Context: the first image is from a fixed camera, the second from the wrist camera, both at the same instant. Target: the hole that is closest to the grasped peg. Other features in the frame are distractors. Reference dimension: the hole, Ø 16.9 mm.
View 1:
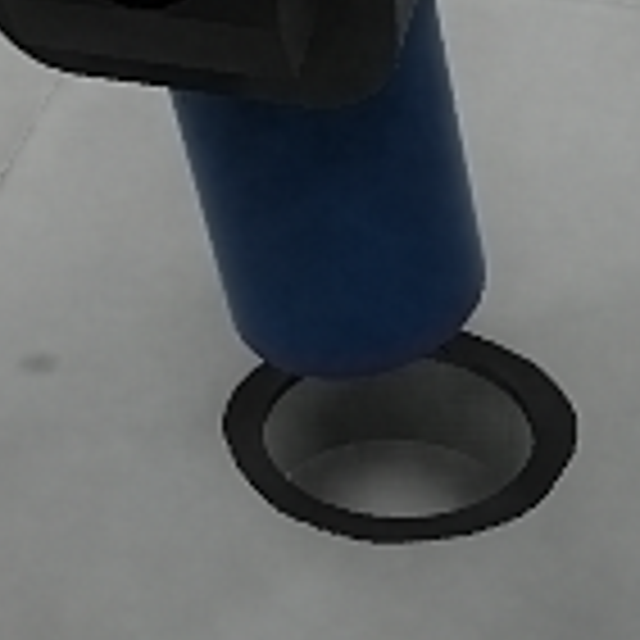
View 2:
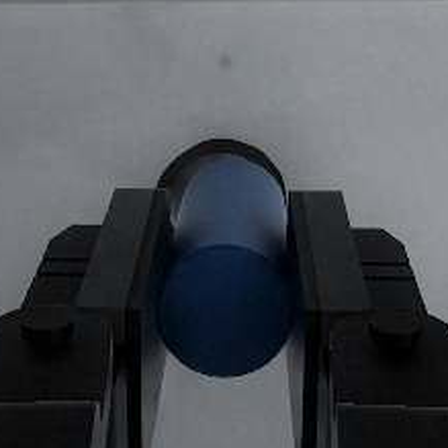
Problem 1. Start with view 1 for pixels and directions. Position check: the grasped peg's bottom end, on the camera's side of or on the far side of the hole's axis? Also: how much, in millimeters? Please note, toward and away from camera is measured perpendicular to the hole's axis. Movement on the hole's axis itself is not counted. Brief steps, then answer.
View 1: leading end at [358, 290], hole at [398, 428]
View 2: leading end at [233, 208], hole at [219, 202]
Let g be the gap along the axis, d the offset away from view 1's camera, and s the offset to the right in view 1
s ≈ -2.8 mm
In view 1 it looks 8.4 mm out along the axis: 0.78 g + 0.63 d + 0.01 s = 8.4
In view 2 it looks 1.7 mm across the axis (right is positive): 0.99 d - 0.14 s = 1.7
Solving: g = 9.7 mm, d = 1.3 mm
Final answer: 1.3 mm to the far side

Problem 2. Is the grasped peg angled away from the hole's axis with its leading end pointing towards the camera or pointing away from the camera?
Away

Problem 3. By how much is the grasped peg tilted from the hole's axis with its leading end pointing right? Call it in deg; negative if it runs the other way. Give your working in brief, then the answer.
Leading end at [358, 290]
10 mm back along its center line: [330, 171]
If it were straight, that would be at [361, 155]
The difference has a component of 29.9 px left
At about 16.87 px/mm, that's 29.9 / 16.87 = 1.8 mm
Its back end leans asin(1.8 / 10) = 10° that way, so its leading end points right
Final answer: 10
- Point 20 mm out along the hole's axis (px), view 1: [407, 165]
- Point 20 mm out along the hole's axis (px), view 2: [239, 253]
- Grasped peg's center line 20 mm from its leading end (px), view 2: [230, 243]
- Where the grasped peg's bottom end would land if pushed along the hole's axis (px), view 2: [224, 185]
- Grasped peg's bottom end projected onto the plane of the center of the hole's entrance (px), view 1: [355, 414]
